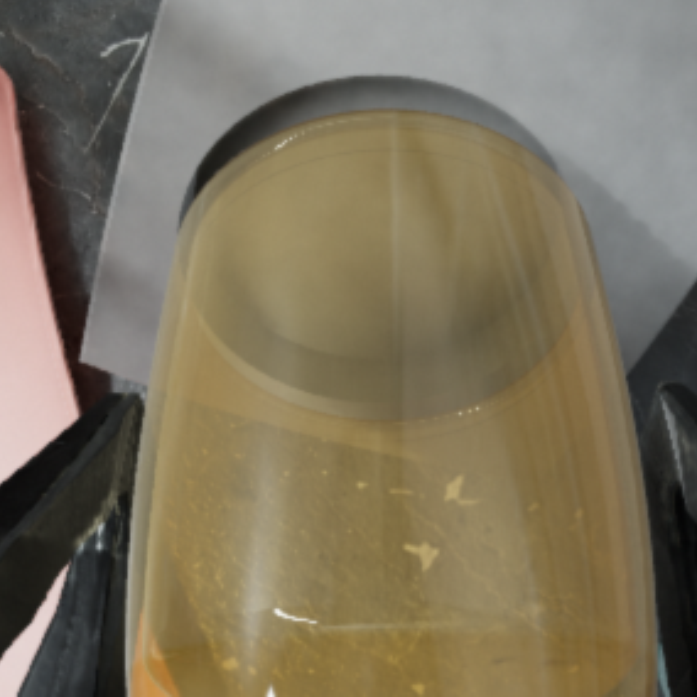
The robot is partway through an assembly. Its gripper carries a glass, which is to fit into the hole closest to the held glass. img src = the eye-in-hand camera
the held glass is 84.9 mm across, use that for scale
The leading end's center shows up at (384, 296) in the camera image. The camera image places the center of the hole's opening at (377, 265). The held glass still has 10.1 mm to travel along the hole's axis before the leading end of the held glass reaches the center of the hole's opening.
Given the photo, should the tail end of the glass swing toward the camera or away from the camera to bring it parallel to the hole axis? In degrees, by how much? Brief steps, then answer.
If it were straight, the glass would be seen about 39° from end-on
It's seen about 42° from end-on
Its tail end leans 42 - 39 = 3° away from the camera, so its leading end points toward the camera
=> 3° toward
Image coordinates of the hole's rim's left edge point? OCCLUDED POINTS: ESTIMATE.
(180, 264)
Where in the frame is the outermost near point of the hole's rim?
(374, 75)
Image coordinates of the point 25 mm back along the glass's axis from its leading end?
(387, 390)
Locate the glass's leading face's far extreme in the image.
(385, 425)
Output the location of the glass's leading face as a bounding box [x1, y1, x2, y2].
[174, 105, 591, 425]
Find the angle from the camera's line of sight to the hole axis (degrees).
36
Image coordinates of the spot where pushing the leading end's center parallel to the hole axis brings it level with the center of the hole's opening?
(384, 266)
